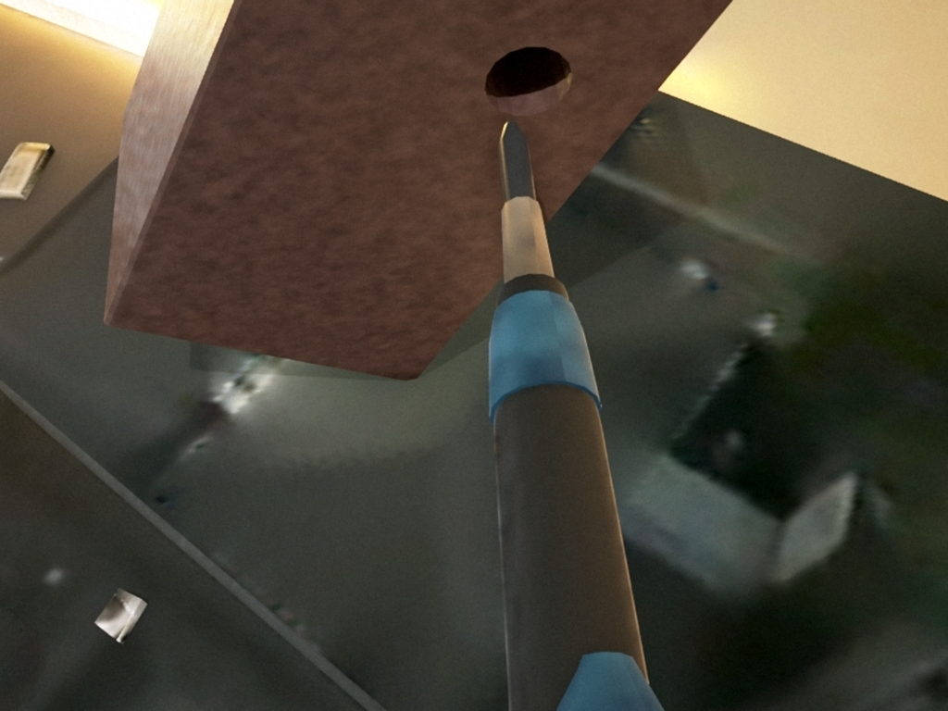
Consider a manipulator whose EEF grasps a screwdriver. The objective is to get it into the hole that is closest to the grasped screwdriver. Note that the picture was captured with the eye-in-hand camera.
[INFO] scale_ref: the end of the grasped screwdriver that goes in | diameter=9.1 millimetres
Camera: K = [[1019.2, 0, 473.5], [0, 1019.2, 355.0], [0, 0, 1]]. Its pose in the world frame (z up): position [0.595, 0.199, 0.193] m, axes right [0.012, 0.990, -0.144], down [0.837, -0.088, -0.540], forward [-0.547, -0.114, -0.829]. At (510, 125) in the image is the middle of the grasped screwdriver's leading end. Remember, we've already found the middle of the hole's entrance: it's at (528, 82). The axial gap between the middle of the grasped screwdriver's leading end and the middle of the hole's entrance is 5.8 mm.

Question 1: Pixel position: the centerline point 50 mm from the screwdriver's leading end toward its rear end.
(549, 447)
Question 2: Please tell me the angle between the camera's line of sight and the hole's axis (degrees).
42°
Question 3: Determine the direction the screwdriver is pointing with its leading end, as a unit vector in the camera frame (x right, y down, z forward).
[-0.05, -0.78, 0.62]
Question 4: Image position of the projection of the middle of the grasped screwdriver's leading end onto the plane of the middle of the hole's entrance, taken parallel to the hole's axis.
(504, 95)
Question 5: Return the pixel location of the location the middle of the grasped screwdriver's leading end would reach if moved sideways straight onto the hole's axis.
(535, 112)
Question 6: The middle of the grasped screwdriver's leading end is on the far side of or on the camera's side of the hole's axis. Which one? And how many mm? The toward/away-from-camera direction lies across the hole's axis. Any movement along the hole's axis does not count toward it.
far side, 1.2 mm
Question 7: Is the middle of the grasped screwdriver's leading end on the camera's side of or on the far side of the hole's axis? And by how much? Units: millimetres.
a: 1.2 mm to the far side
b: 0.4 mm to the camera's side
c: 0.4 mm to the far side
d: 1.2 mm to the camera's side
a
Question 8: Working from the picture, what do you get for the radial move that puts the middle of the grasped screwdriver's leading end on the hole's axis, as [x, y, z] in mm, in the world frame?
[-0.4, 3.4, 1.4]
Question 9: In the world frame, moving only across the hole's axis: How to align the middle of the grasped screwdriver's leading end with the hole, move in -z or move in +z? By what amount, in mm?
+z, 1.4 mm
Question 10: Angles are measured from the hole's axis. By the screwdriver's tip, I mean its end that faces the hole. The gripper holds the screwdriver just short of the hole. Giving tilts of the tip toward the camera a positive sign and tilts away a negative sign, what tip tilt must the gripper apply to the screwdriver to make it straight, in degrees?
+5°
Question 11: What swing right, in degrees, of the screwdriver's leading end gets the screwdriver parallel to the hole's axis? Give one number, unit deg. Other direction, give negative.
-3
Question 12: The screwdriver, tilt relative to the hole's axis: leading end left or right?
right
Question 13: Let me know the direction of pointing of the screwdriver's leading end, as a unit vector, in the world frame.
[-1.00, -0.06, -0.08]
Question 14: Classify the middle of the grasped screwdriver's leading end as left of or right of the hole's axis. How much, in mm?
left, 3.5 mm
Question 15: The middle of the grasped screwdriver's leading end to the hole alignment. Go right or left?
right
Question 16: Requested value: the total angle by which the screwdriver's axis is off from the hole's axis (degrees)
6°
